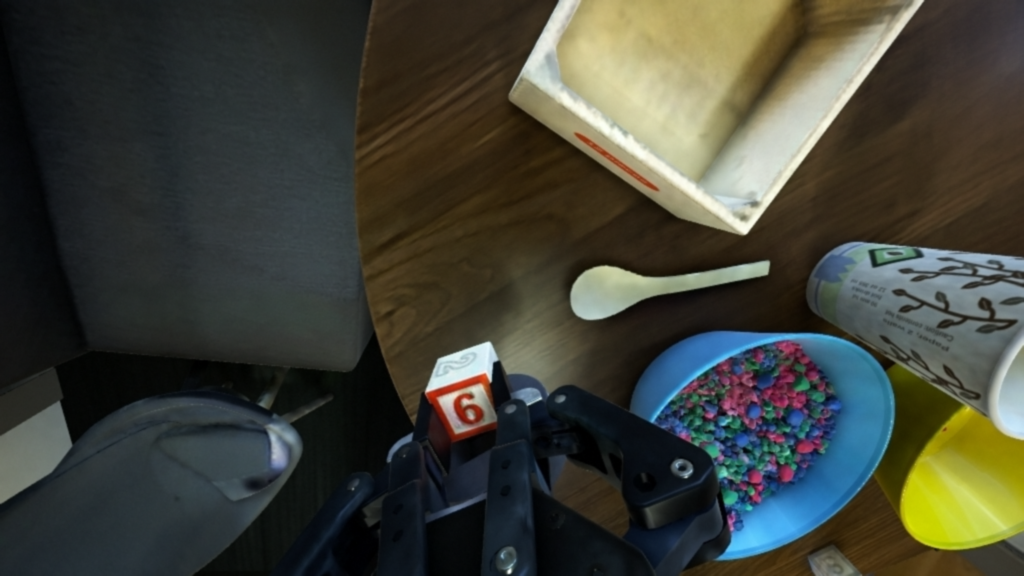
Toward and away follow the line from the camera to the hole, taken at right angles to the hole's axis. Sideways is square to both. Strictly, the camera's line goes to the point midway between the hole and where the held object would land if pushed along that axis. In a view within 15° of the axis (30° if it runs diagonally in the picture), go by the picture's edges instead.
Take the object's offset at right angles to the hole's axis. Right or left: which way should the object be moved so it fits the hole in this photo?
left

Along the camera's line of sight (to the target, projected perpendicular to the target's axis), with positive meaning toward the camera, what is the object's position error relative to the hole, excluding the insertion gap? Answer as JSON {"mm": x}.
{"mm": -2}

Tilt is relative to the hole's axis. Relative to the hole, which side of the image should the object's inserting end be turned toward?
Right

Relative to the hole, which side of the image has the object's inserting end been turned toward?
Left

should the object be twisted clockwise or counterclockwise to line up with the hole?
counterclockwise

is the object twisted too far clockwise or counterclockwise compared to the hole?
clockwise
